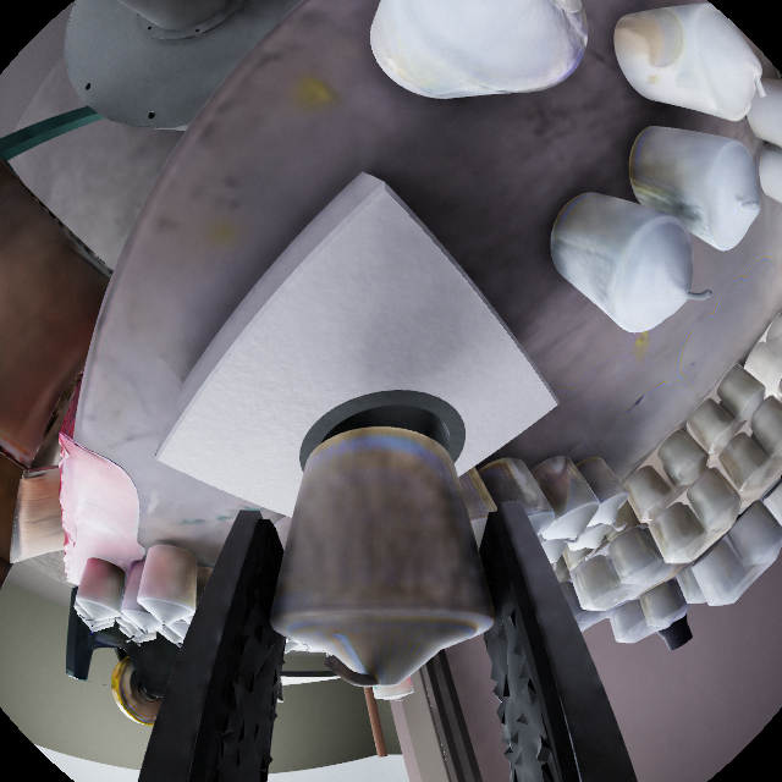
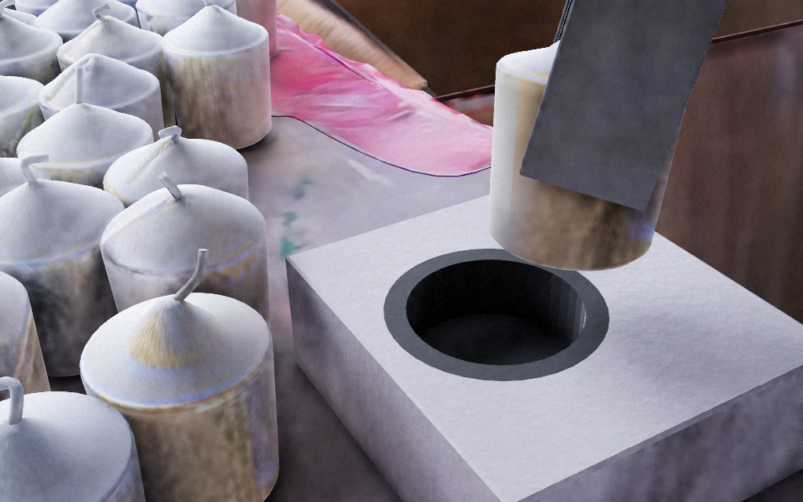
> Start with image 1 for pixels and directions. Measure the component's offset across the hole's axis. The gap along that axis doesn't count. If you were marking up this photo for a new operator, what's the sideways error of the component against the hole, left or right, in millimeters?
Left, 2 mm

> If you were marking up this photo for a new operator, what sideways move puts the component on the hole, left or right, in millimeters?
Right, 2 mm

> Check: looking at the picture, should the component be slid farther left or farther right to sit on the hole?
Farther right

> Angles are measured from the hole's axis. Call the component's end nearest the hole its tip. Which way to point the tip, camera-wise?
Toward the camera.

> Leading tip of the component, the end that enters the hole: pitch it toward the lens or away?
Toward the lens

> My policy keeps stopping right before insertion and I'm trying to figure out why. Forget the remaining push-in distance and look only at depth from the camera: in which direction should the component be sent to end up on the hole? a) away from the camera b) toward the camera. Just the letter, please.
a

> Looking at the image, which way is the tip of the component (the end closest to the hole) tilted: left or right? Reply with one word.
right

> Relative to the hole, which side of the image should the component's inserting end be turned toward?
Left

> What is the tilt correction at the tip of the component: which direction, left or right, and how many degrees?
Left, 9°
